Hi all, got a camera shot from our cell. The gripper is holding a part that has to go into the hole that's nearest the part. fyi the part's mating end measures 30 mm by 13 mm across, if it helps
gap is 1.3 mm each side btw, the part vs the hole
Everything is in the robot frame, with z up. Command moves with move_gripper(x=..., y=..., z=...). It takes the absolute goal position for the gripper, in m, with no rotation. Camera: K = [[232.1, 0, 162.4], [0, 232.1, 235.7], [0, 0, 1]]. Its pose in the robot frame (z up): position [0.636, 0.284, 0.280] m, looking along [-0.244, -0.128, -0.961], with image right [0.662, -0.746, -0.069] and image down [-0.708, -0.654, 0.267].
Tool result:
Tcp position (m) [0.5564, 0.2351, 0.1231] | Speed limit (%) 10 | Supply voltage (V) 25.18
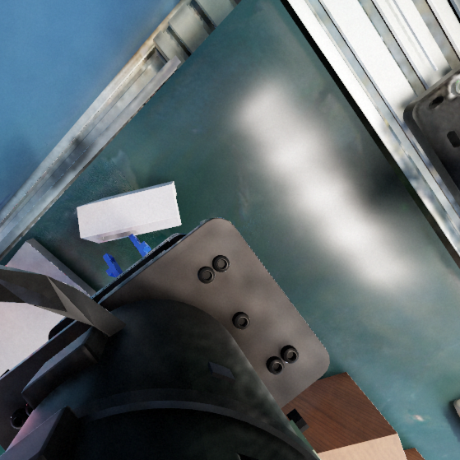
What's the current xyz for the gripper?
[0.5564, 0.2351, 0.1231]

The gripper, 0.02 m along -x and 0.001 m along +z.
move_gripper(x=0.5364, y=0.2351, z=0.1241)

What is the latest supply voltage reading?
25.18 V
